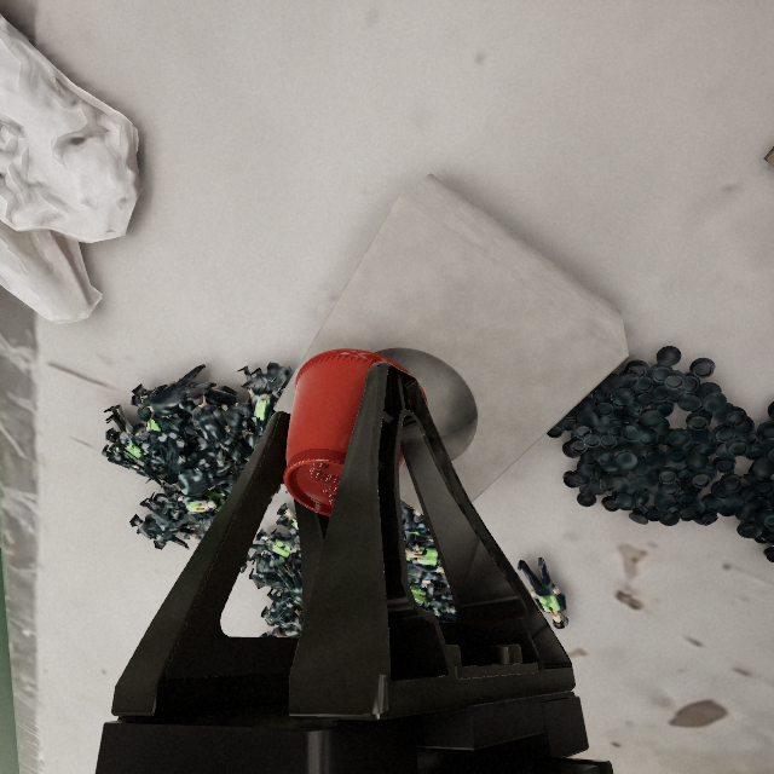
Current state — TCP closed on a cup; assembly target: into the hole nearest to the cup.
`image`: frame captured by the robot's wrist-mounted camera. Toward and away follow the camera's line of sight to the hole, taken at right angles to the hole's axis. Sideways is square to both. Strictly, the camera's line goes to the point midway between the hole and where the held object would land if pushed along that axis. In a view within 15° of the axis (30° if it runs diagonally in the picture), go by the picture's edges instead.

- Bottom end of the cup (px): [361, 399]
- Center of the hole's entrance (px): [407, 411]
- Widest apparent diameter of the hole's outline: 140 px
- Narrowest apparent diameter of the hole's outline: 114 px
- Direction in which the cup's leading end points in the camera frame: [0.20, -0.69, 0.69]
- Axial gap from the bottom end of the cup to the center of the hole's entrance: 11.0 mm
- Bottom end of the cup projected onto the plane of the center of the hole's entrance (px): [373, 381]
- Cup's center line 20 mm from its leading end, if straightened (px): [334, 437]

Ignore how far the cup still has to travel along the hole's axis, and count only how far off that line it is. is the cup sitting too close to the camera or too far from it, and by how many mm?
too close to the camera, 2.8 mm

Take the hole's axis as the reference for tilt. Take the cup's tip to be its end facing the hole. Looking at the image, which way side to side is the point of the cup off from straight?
Left

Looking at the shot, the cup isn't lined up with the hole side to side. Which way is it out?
Left

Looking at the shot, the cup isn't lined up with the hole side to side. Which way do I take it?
Right

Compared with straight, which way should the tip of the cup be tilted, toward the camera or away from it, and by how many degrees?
Away from the camera, 11°

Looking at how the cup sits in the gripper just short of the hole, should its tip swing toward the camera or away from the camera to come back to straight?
Its tip should swing 11° away from the camera.
